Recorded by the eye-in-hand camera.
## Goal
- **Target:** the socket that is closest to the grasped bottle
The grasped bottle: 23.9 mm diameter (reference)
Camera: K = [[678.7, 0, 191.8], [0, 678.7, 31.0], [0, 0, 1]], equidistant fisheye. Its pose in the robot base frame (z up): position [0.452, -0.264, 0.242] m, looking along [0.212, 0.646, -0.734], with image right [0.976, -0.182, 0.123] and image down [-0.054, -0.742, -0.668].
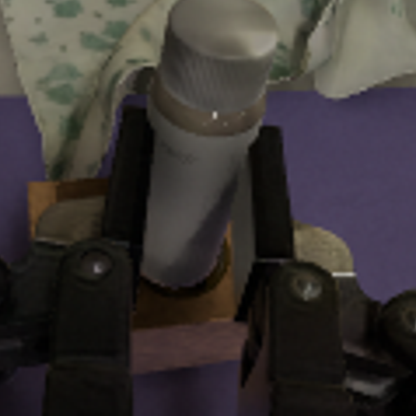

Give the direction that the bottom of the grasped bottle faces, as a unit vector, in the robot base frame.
[-0.05, -0.15, -0.99]

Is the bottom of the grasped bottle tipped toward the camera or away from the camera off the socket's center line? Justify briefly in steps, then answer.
Bottom at (172, 251)
50 mm back along its center line: (201, 124)
If it were straight, that would be at (196, 153)
The difference has a component of 31.5 px away from the camera
At about 3.99 px/mm, that's 31.5 / 3.99 = 7.9 mm
Its top leans asin(7.9 / 50) = 9° that way, so its bottom points toward the camera
Final answer: Toward

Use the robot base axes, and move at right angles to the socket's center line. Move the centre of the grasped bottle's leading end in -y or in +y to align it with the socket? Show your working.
Move right ≈ 2.1 mm, along [0.92, -0.39, 0.00]
Move away from the camera ≈ 8.8 mm, along [0.39, 0.92, 0.00]
y: 2.1 × -0.39 + 8.8 × 0.92 = 7.3 mm
Final answer: +y

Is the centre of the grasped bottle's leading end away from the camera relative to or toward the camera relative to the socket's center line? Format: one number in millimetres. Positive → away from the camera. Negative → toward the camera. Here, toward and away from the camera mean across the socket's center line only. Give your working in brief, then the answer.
Bottom at (172, 251), socket at (179, 252)
Gap along the axis ≈ 18.5 mm
Pushed straight in, it lands at (166, 276)
Its miss has a component of 27.4 px toward the camera
Scale that way ≈ 3.1 px/mm
Offset = 27.4 / 3.1 = 8.8 mm
Final answer: -8.8

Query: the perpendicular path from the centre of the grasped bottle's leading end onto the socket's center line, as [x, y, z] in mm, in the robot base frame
[5.4, 7.3, 0.0]

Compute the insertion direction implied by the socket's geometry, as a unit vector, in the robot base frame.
[0.00, 0.00, -1.00]
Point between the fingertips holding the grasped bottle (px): (196, 148)
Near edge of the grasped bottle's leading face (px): (162, 288)
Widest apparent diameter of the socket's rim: 91 px
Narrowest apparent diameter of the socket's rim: 81 px
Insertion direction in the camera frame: [-0.12, 0.67, 0.73]
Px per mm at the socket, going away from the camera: 3.0
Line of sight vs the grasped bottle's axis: 33°
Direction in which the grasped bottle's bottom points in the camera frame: [-0.14, 0.77, 0.62]
